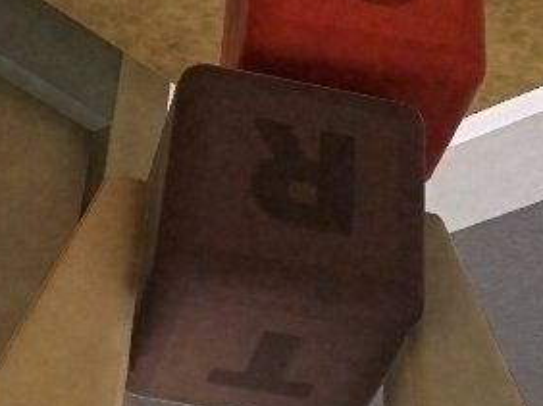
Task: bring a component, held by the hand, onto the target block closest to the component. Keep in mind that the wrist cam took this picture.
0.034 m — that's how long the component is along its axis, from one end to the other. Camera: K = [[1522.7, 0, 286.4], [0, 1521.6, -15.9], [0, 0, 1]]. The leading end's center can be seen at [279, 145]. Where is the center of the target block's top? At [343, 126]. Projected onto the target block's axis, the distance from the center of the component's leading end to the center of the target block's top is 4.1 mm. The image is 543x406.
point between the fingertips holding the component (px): [267, 241]
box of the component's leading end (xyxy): [146, 51, 425, 228]
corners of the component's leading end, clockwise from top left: [188, 51], [425, 99], [359, 228], [146, 188]
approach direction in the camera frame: [0.05, -0.79, 0.61]
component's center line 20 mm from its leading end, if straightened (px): [271, 272]
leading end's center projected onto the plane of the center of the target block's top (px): [281, 121]
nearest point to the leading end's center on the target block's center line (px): [342, 150]
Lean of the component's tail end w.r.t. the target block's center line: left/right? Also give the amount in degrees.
1° left
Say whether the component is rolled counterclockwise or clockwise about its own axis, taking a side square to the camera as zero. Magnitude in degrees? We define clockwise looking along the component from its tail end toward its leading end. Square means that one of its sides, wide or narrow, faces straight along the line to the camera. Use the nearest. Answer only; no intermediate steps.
11° clockwise
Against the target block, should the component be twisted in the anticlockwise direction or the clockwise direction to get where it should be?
anticlockwise
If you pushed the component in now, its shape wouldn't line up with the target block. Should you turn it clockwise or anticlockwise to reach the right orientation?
Turn it anticlockwise.
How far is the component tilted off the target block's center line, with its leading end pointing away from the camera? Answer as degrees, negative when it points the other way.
5
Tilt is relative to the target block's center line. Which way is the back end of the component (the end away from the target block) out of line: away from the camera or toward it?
Toward it
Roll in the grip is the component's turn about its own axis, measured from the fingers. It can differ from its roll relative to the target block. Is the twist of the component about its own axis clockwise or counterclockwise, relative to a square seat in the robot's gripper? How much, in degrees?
7° clockwise
